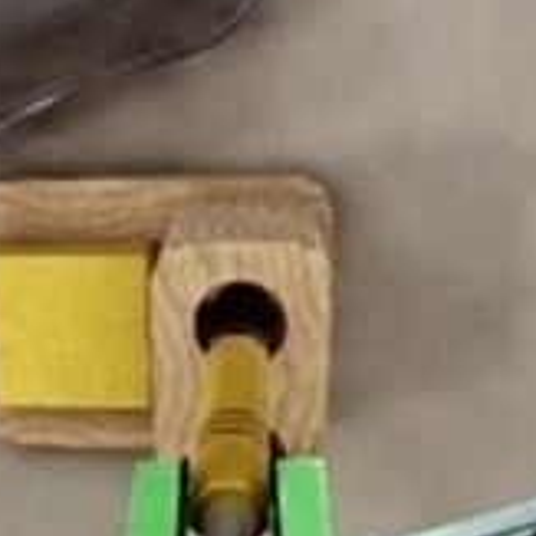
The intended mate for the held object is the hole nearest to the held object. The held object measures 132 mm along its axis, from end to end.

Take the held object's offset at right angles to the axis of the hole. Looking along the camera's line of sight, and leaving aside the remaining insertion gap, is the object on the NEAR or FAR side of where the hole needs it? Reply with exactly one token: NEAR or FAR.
NEAR
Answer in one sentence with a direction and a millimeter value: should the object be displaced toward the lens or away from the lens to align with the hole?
It should be displaced 3.7 mm away from the lens.
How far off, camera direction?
3.7 mm too close to the camera.
